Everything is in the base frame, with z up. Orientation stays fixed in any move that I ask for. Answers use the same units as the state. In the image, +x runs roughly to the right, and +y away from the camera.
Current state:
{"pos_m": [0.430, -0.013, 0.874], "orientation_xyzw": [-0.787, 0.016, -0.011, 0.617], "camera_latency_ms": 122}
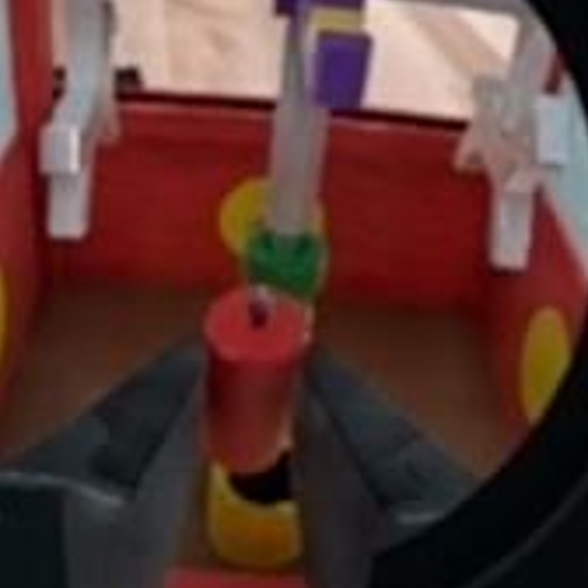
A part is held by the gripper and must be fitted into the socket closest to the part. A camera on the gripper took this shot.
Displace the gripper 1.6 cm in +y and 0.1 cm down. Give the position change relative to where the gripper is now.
[0.000, 0.016, -0.001]
